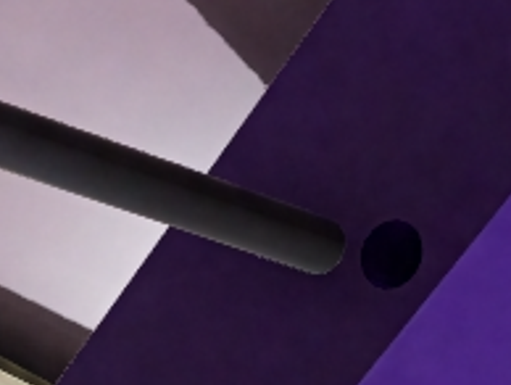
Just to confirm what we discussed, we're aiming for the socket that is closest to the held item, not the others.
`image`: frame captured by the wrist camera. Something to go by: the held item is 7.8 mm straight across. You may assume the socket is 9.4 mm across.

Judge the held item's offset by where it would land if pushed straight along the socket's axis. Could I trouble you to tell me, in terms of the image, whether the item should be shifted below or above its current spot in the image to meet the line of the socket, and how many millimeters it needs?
Above, 2.1 mm

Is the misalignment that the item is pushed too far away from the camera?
Yes
